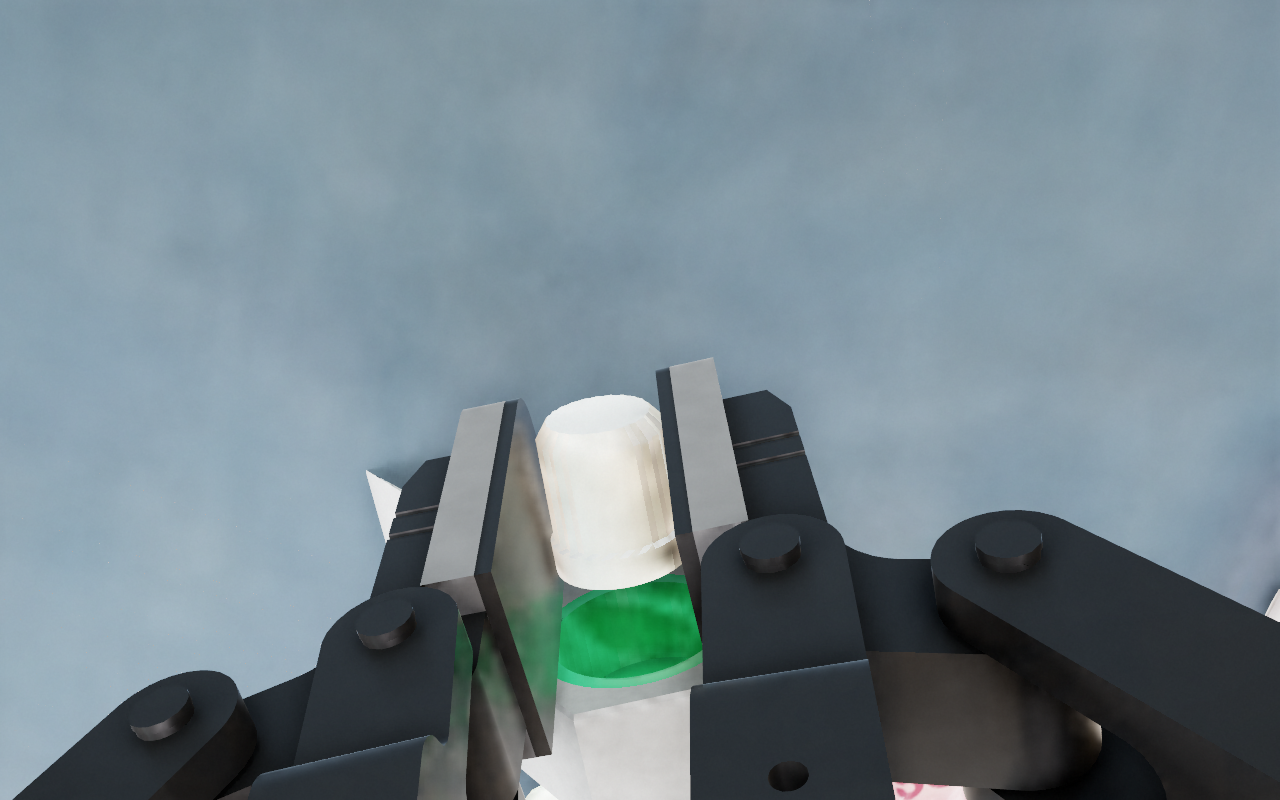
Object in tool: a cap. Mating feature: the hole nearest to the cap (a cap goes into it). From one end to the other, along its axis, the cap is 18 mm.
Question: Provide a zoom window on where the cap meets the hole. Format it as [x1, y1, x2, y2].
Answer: [470, 330, 860, 720]
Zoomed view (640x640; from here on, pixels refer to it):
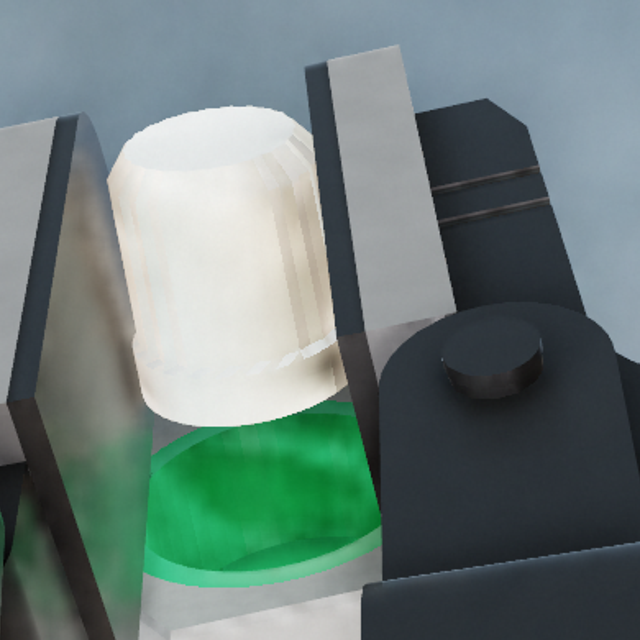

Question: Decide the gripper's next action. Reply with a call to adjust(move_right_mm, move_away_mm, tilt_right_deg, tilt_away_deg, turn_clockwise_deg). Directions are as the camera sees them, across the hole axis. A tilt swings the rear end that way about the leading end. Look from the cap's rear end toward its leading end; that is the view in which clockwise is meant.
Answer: adjust(-0.3, -4.2, -1, -1, 0)
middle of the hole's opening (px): (275, 488)
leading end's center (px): (255, 370)
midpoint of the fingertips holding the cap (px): (227, 253)
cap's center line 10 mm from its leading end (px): (230, 241)
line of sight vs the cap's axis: 64°
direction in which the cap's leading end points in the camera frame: [0.17, 0.93, 0.34]
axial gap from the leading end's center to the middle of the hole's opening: 7 mm
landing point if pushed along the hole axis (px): (273, 457)
